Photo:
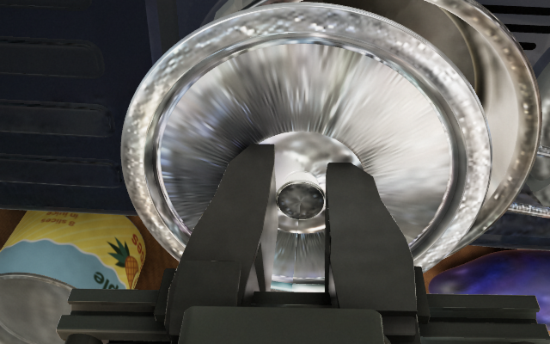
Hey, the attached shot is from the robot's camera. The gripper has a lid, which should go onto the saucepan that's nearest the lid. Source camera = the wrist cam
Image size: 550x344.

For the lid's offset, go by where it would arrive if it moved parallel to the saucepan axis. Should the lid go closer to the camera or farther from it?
Closer
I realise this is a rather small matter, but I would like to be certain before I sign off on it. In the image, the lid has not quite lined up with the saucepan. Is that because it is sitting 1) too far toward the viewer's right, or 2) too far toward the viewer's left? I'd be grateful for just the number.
2
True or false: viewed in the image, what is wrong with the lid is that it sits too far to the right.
False
